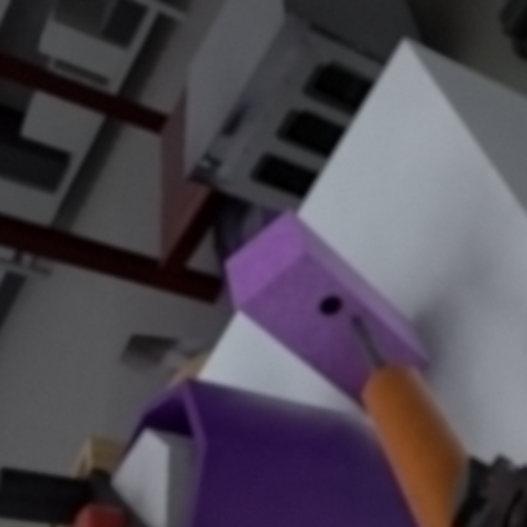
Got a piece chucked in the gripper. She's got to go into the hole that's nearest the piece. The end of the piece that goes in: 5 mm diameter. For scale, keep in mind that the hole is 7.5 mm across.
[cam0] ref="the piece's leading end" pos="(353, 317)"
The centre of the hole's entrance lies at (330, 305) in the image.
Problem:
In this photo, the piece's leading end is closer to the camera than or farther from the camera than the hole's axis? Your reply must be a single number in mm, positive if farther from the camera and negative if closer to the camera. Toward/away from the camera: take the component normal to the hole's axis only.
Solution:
+6.5
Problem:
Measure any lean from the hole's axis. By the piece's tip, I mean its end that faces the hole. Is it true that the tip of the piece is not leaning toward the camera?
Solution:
Yes
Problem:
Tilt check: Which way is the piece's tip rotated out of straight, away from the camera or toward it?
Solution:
The tip is rotated 11.0° away from the camera.
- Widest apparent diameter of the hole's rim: 24 px
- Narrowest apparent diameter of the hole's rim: 18 px
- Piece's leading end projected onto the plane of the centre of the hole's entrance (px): (352, 314)
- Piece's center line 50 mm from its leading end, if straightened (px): (398, 430)
